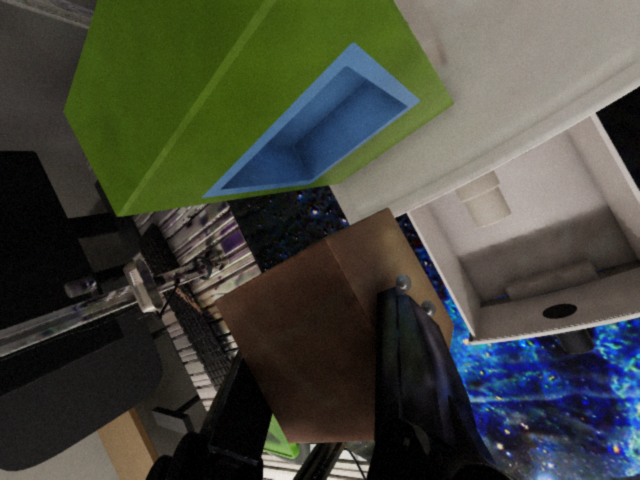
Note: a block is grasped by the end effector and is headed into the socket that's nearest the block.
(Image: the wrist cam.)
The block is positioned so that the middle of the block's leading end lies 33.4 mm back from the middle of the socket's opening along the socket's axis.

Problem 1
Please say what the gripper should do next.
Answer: Move the block 25 mm right and 4 mm toward the camera. Then push it straight in.
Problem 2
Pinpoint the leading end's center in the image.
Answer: (308, 249)
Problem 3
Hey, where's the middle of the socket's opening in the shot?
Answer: (322, 144)
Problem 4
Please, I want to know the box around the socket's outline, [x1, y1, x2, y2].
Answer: [219, 65, 408, 189]
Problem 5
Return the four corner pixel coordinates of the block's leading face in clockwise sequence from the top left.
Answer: (212, 301), (324, 237), (388, 206), (300, 255)
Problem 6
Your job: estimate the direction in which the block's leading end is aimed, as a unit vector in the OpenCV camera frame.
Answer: [-0.48, -0.88, 0.03]
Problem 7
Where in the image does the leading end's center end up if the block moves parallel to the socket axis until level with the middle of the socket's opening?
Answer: (269, 178)
